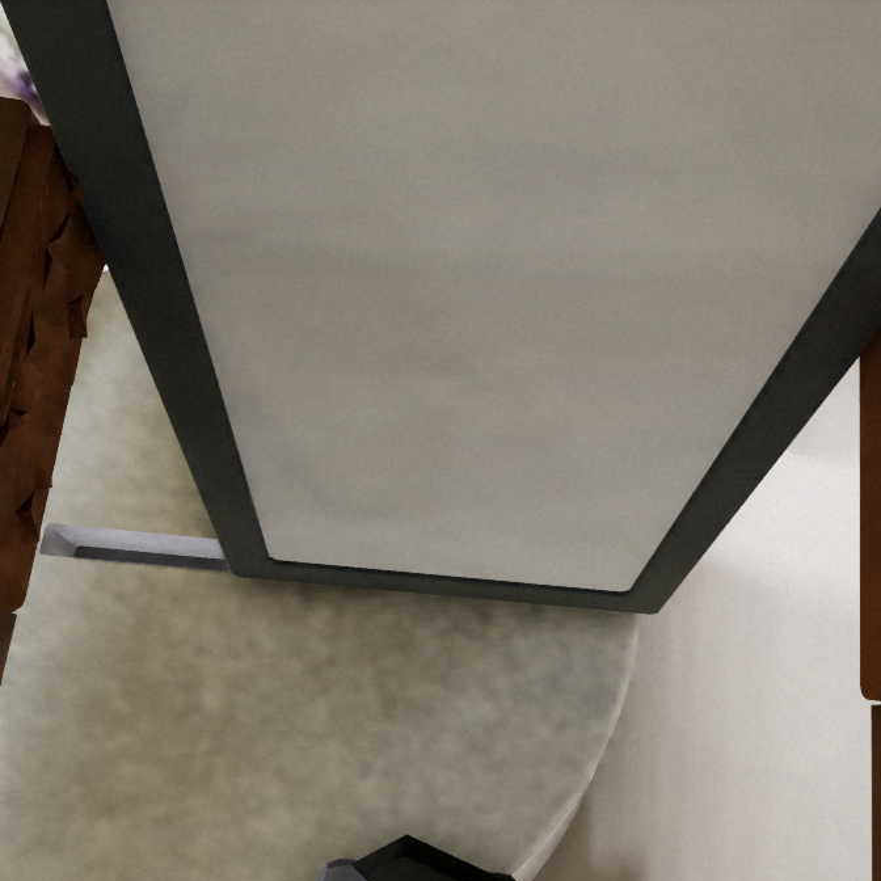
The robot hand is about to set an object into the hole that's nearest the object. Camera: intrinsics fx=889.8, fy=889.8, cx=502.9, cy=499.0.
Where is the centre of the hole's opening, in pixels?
(269, 560)
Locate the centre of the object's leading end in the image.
(449, 588)
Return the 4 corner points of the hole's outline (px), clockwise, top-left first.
(46, 522), (487, 565), (485, 596), (38, 554)
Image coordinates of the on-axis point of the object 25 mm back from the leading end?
(460, 519)
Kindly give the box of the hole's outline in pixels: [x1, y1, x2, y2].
[38, 522, 487, 596]
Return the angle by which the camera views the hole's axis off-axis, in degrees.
16
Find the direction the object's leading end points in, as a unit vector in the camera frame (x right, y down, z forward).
[-0.12, 0.46, 0.88]
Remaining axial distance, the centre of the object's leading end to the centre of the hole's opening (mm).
2 mm
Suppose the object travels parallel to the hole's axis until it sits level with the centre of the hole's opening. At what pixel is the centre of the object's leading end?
(448, 591)
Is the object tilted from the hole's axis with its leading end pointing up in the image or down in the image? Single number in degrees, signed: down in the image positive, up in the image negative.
9
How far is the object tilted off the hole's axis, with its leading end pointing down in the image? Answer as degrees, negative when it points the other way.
9
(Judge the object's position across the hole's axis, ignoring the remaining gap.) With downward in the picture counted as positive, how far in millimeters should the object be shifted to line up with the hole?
-4 mm
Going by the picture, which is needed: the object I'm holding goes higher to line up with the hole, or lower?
higher
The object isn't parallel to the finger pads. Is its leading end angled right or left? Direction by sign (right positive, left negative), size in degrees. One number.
0
